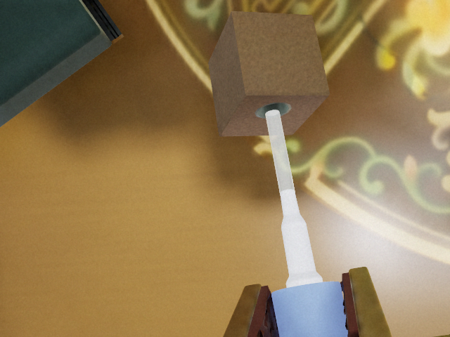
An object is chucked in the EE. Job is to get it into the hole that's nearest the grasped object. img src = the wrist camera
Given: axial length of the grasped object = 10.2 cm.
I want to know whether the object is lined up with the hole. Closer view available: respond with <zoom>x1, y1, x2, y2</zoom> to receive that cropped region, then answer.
<zoom>220, 90, 350, 220</zoom>
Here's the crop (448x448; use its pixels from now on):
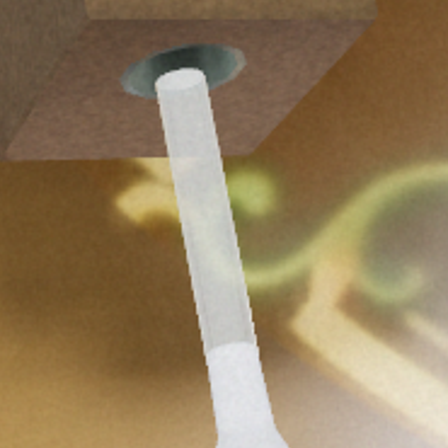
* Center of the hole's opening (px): [183, 71]
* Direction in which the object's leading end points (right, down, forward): [-0.14, -0.94, 0.31]
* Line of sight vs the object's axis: 67°
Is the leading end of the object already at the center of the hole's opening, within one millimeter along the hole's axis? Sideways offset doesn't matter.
No
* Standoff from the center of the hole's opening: 2.9 mm
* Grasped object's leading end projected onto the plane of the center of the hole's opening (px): [175, 52]
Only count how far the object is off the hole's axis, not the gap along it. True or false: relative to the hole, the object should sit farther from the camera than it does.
True
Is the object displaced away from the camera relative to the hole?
No
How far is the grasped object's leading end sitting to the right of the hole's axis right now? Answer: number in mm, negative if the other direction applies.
-0.4
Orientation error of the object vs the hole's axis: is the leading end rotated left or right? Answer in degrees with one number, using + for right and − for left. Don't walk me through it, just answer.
0
